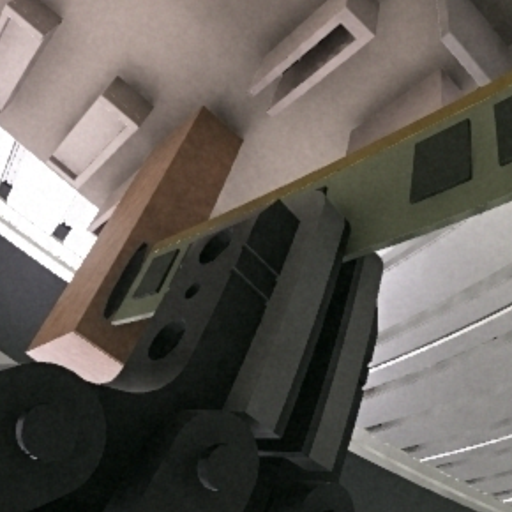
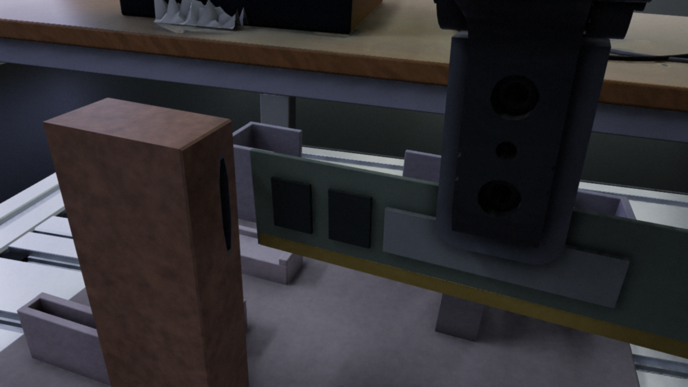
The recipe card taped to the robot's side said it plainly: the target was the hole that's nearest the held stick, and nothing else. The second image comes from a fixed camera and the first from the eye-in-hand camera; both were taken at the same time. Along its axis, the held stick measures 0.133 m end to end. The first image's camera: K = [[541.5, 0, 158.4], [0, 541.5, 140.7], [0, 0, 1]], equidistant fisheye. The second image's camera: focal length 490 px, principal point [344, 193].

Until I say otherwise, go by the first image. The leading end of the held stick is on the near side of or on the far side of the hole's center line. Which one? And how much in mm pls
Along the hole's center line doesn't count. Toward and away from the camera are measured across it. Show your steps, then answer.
The first image: leading end at [135, 283], hole at [126, 279]
The second image: leading end at [255, 198], hole at [225, 206]
Let g be the gap along the axis, d the offset away from the first image's camera, and s the offset downward in the first image
s ≈ 2.0 mm
In the first image it looks 1.5 mm out along the axis: 0.56 g + 0.83 d - 0.01 s = 1.5
In the second image it looks 6.2 mm out along the axis: 0.88 g + 0.06 d - 0.47 s = 6.2
Solving: g = 8.4 mm, d = -3.8 mm
=> near side, 3.8 mm
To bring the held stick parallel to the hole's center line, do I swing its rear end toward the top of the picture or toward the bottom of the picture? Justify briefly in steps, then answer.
Leading end at [135, 283]
50 mm back along its center line: [287, 227]
If it were straight, that would be at [275, 203]
The difference has a component of 26.6 px toward the bottom of the picture
At about 5.54 px/mm, that's 26.6 / 5.54 = 4.8 mm
Its rear end leans asin(4.8 / 50) = 6° that way, so its leading end points toward the top of the picture
=> up
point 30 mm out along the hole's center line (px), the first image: [192, 240]
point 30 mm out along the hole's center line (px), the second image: [339, 232]
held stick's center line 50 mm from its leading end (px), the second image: [465, 246]
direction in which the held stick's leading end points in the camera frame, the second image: [-0.91, -0.19, 0.36]
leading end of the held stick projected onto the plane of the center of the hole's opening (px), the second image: [224, 191]
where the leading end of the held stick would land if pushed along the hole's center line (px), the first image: [119, 291]
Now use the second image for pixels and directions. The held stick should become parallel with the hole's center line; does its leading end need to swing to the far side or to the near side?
near side
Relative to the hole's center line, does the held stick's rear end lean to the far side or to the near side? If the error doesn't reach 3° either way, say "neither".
near side
